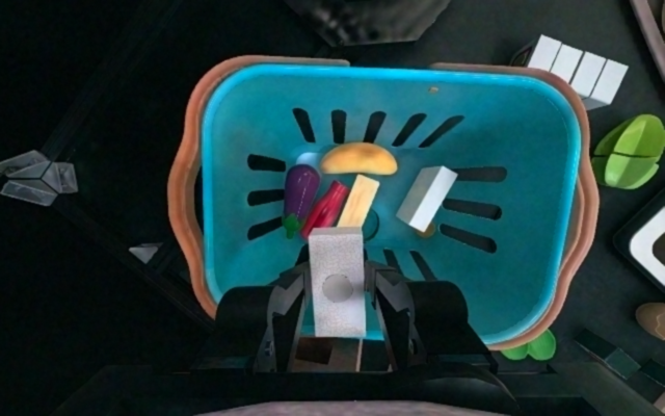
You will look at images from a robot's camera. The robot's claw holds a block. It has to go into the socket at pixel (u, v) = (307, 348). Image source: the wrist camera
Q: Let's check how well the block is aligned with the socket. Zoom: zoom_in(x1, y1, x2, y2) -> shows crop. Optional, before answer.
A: zoom_in(220, 200, 430, 410)
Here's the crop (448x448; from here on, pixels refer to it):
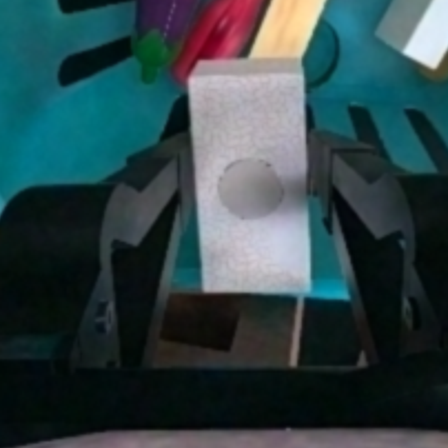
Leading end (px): (257, 271)
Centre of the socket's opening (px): (186, 318)
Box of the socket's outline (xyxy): [124, 289, 243, 352]
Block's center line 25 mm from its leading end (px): (253, 199)
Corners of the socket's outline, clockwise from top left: (150, 289), (243, 304), (229, 352), (124, 333)
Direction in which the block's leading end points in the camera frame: [0.05, 0.99, 0.15]
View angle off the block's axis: 54°
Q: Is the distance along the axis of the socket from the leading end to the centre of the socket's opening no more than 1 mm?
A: No
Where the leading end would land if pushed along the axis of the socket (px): (255, 320)
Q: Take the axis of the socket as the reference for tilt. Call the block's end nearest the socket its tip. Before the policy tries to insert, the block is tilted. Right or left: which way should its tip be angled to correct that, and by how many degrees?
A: Left, 4 degrees
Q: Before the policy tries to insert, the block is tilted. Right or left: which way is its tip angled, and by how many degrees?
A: Right, 4 degrees
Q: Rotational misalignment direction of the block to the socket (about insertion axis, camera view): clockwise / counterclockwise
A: counterclockwise
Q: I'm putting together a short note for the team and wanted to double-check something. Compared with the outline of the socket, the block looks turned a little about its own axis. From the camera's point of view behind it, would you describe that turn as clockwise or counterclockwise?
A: Counterclockwise
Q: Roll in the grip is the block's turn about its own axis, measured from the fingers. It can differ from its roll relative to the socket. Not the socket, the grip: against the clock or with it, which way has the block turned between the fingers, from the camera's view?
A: with
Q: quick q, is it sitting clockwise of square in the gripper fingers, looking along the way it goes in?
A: yes
